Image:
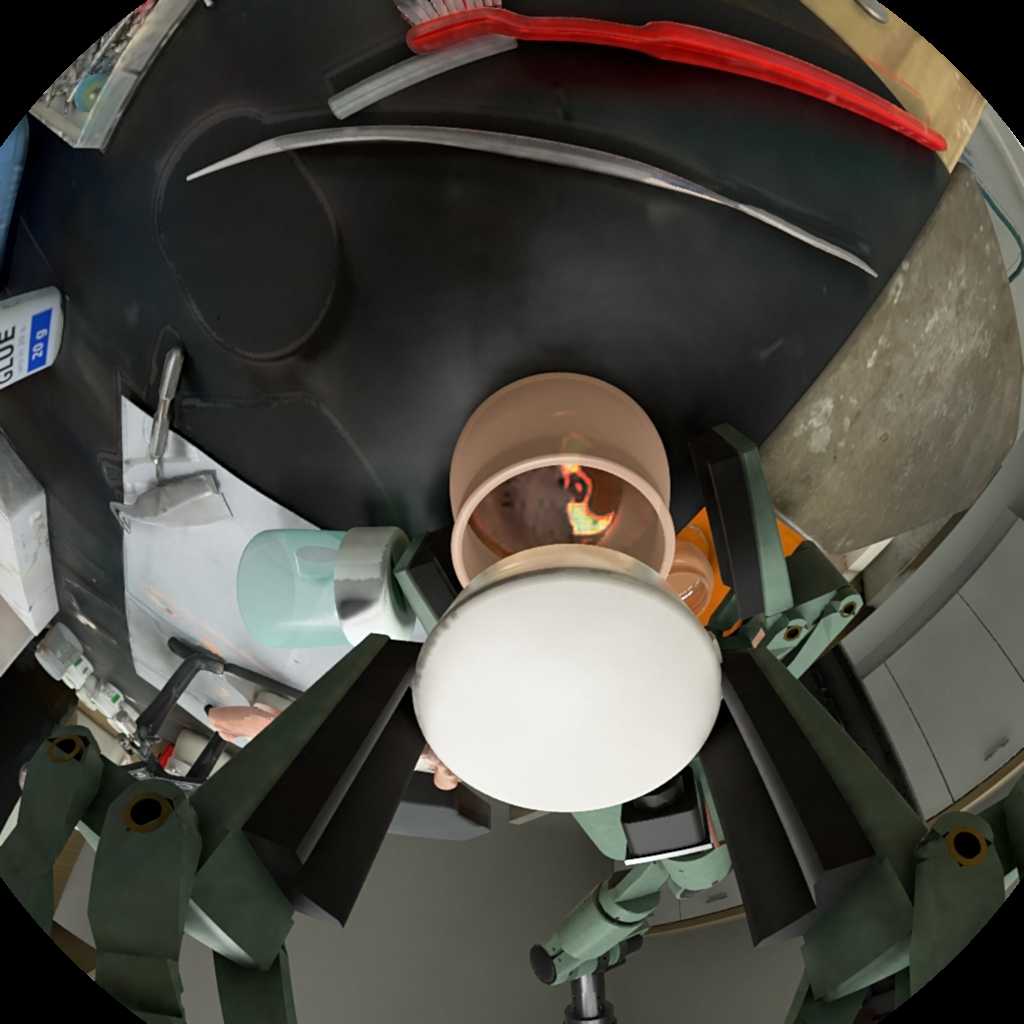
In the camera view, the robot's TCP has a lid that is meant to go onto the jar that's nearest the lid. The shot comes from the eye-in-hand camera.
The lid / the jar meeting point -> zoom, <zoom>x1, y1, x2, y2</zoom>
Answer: <zoom>250, 370, 810, 930</zoom>
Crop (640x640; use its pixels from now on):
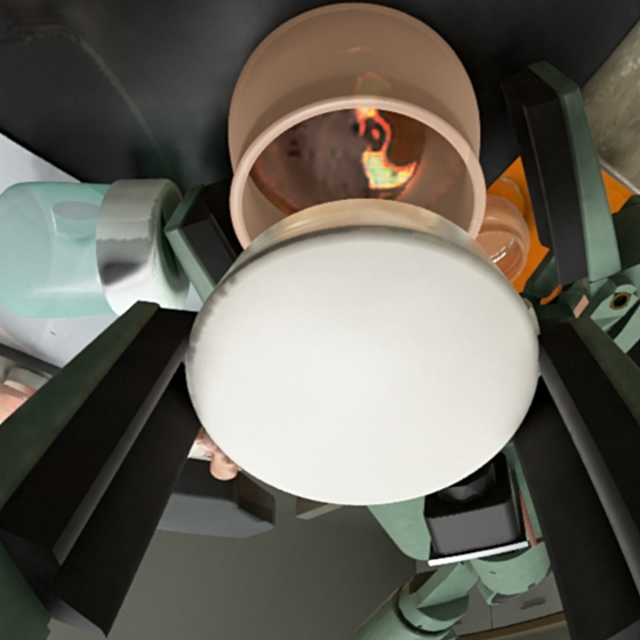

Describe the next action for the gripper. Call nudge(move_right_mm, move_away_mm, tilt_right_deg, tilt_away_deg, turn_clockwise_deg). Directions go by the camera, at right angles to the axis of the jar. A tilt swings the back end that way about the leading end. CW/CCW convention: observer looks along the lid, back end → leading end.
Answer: nudge(0.2, -17.4, 1, 18, 0)
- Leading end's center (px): (362, 339)
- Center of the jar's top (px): (358, 217)
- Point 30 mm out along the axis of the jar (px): (363, 342)
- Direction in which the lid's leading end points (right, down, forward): [0.11, -0.22, 0.97]
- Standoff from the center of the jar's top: 15.6 mm
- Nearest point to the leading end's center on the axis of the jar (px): (361, 274)
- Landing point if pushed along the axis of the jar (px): (360, 282)
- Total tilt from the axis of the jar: 18.1°
